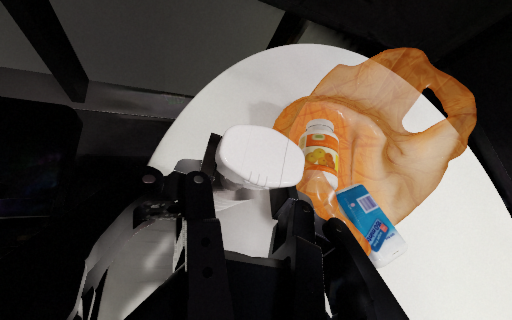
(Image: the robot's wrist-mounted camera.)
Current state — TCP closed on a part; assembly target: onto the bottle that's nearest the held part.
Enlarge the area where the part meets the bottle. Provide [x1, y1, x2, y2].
[200, 100, 310, 210]
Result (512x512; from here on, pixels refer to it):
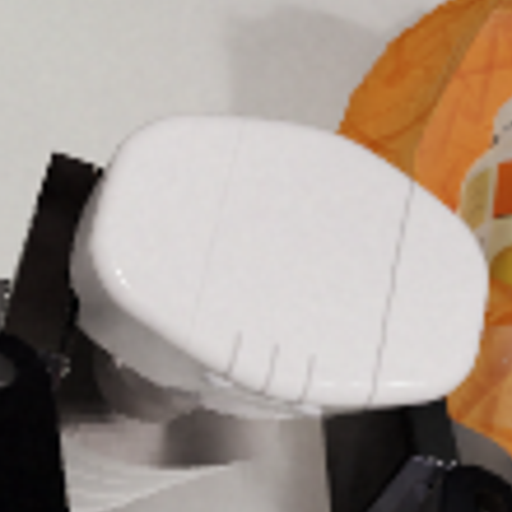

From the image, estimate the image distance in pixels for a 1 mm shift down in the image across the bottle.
6.8

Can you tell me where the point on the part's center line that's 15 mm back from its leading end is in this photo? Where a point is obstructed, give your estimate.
[289, 269]

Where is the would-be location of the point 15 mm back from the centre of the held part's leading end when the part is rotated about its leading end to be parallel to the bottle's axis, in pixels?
[295, 255]

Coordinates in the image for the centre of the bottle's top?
[174, 346]

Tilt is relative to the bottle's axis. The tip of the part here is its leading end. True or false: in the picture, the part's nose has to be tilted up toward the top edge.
False

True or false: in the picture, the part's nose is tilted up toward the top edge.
True

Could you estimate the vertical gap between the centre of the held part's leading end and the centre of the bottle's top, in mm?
17.4

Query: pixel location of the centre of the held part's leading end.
[245, 294]

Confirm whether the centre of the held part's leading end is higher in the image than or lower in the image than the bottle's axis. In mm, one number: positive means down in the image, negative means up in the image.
-2.9

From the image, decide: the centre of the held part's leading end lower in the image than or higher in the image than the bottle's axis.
higher

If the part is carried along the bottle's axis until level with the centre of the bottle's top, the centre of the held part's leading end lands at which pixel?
[199, 329]
